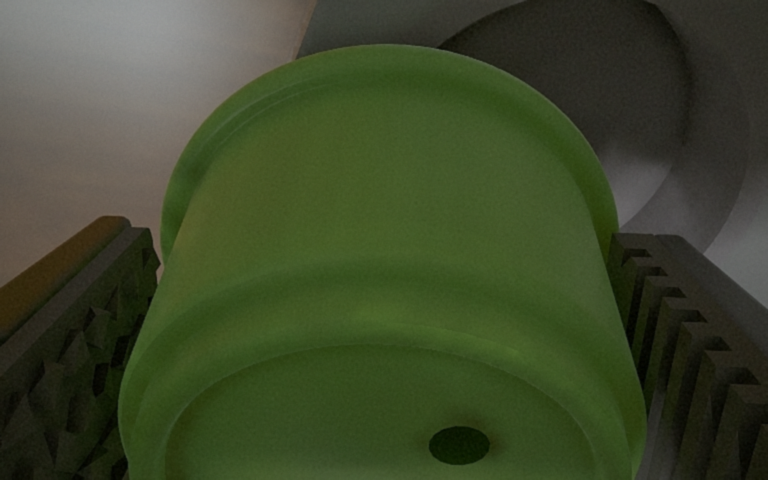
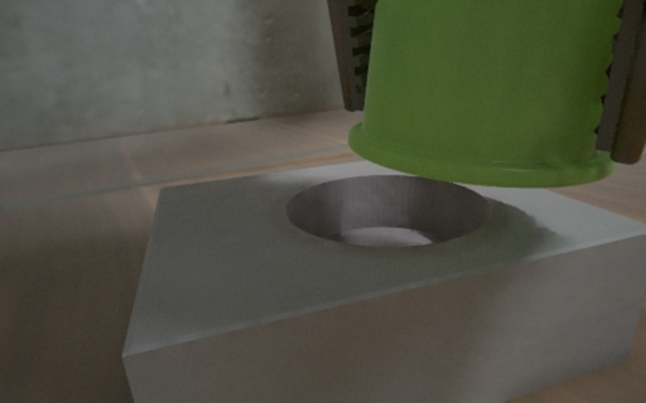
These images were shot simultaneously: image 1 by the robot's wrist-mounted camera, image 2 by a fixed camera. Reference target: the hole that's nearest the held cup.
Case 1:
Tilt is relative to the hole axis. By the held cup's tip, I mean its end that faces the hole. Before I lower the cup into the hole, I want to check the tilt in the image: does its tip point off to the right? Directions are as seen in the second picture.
No

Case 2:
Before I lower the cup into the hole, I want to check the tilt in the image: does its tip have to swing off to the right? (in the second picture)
Yes

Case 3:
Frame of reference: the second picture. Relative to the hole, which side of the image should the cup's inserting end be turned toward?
Right

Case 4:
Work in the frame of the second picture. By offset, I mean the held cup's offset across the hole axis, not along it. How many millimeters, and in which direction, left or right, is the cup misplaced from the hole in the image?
18.6 mm, right

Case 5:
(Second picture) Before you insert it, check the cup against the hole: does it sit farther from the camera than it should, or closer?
Closer

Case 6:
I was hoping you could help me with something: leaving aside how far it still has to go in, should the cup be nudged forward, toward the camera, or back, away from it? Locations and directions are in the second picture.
back

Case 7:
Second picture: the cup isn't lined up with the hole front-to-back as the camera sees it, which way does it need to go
back, away from the camera
